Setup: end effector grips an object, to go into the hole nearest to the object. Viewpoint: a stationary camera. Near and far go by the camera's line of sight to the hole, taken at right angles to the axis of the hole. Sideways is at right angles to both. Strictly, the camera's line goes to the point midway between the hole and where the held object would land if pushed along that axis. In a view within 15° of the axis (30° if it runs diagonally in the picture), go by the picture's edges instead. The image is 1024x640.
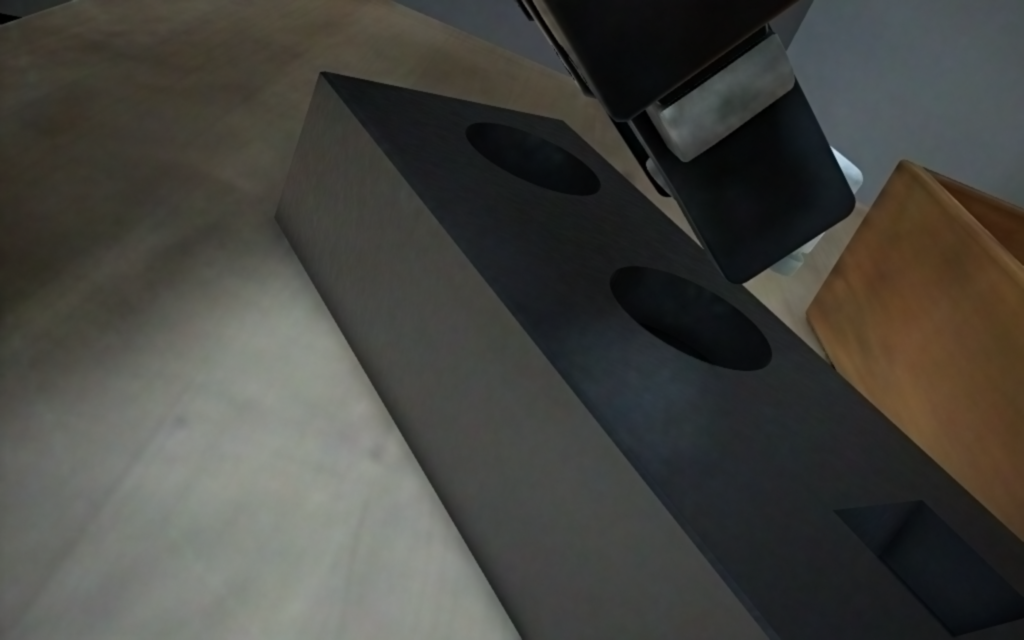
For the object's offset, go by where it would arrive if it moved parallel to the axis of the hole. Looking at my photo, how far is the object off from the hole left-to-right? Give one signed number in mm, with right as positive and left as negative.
-4 mm

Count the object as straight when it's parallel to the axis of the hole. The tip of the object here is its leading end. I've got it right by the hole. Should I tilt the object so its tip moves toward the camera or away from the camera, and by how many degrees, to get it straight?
Tip away from the camera, 9°

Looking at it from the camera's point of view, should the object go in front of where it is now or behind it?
behind

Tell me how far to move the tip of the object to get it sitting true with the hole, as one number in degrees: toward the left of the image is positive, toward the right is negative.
-10°

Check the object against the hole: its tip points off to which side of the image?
Left

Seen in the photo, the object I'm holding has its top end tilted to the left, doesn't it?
No
